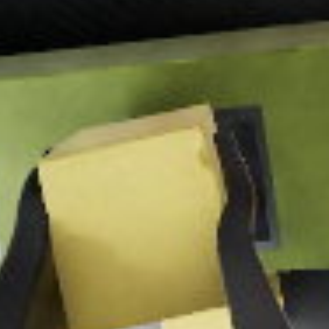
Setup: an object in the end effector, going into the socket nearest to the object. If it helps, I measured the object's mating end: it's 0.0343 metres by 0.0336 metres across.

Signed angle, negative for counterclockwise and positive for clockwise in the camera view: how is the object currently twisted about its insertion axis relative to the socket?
-6°
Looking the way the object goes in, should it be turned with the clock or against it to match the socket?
With it
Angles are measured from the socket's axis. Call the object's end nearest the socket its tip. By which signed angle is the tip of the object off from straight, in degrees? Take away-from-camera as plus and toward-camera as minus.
+8°
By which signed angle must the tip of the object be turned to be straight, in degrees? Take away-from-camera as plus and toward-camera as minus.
-8°
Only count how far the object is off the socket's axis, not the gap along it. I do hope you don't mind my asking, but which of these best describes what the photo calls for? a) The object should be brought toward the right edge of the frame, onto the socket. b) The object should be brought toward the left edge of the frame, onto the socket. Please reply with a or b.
a
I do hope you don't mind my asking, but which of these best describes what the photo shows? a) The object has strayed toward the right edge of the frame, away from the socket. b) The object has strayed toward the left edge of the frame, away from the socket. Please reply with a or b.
b
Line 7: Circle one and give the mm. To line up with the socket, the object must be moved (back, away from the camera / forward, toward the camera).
Back, away from the camera, 3.8 mm
